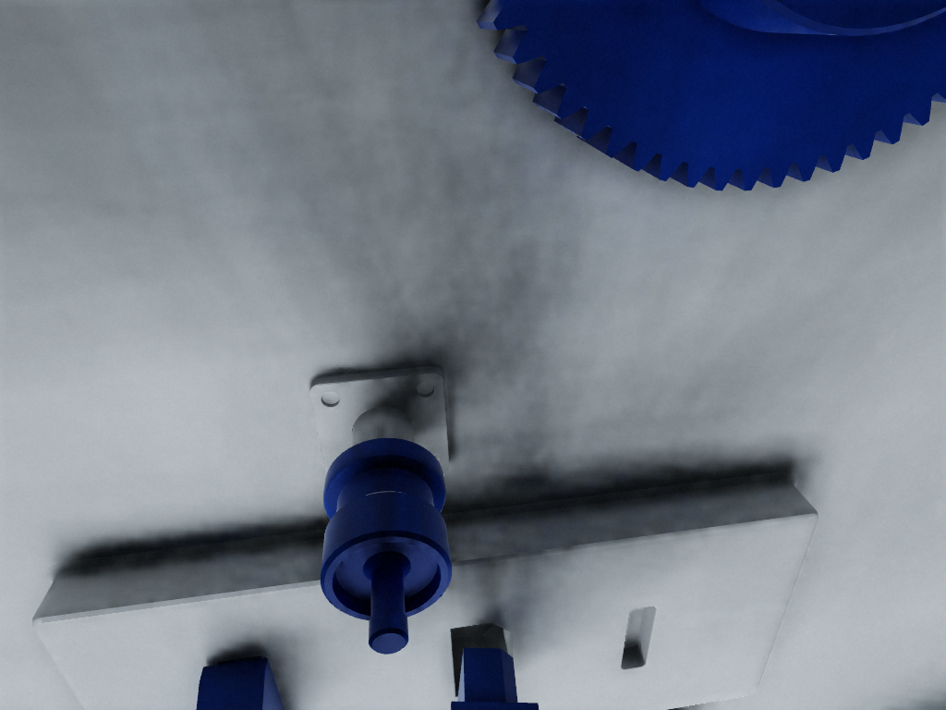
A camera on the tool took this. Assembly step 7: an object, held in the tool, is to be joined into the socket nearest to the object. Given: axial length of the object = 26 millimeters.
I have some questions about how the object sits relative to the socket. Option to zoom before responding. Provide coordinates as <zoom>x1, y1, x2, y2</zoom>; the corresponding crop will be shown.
<zoom>420, 570, 560, 710</zoom>
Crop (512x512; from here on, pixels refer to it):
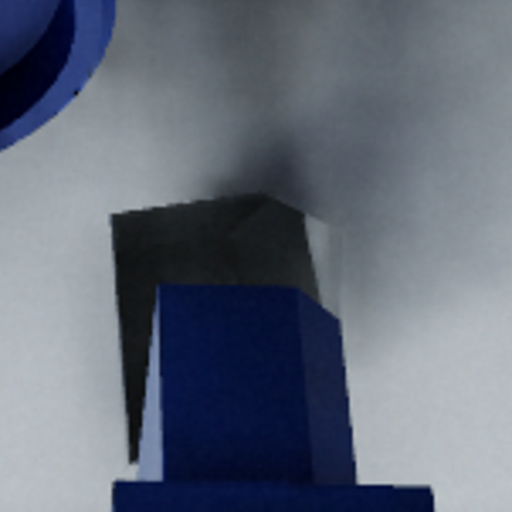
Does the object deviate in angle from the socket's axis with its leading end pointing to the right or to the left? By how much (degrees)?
right, 6°
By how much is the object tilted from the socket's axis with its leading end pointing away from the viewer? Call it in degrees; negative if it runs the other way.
5
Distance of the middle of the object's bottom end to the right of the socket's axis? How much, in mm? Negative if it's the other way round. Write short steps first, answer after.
Leading end at (234, 414), socket at (222, 328)
Gap along the axis ≈ 3.7 mm
Pushed straight in, it lands at (221, 337)
Its miss has a component of 2.4 px to the left
Scale that way ≈ 22.06 px/mm
Offset = 2.4 / 22.06 = 0.1 mm
Answer: -0.1
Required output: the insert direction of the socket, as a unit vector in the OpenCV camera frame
[-0.14, -0.49, 0.86]
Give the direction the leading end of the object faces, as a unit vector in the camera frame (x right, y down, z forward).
[-0.03, -0.43, 0.90]
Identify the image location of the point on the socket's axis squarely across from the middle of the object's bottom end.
(235, 406)
